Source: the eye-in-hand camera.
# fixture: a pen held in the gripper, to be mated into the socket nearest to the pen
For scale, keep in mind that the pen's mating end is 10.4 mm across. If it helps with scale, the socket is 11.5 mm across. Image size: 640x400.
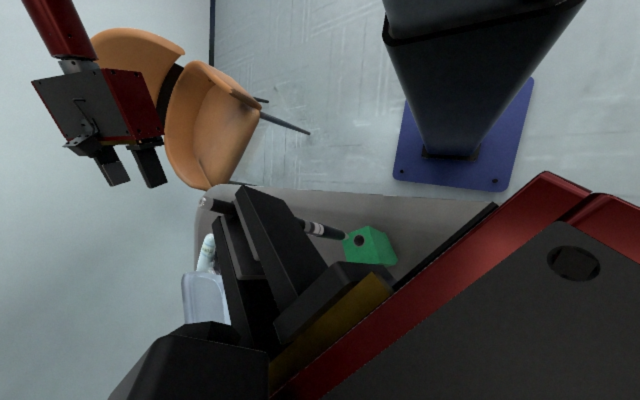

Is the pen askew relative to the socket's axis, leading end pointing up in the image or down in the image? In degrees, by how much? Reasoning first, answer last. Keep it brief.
Leading end at [348, 237]
50 mm back along its center line: [320, 230]
If it were straight, that would be at [320, 228]
The difference has a component of 1.9 px down in the image
At about 1.25 px/mm, that's 1.9 / 1.25 = 1.5 mm
Its tail end leans asin(1.5 / 50) = 2° that way, so its leading end points up in the image
Answer: Up, 2 deg
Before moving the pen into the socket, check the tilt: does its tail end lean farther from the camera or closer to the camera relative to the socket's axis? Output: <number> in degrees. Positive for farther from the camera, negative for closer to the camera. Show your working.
If it were straight, the pen would be seen about 28° from end-on
It's seen about 27° from end-on
Its tail end leans 28 - 27 = 1° closer to the camera, so its leading end points farther from the camera
Answer: -1
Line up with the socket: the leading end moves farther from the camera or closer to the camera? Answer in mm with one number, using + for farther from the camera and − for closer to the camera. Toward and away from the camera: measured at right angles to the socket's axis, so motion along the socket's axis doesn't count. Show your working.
Leading end at [348, 237], socket at [359, 240]
Gap along the axis ≈ 19.3 mm
Pushed straight in, it lands at [356, 239]
Its miss has a component of 2.8 px farther from the camera
Scale that way ≈ 0.86 px/mm
Offset = 2.8 / 0.86 = 3.3 mm
Answer: -3.3
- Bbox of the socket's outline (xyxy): [354, 235, 364, 246]
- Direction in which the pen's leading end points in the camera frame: [0.56, 0.25, 0.79]
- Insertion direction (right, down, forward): [0.57, 0.29, 0.77]
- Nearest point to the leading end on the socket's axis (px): [351, 238]
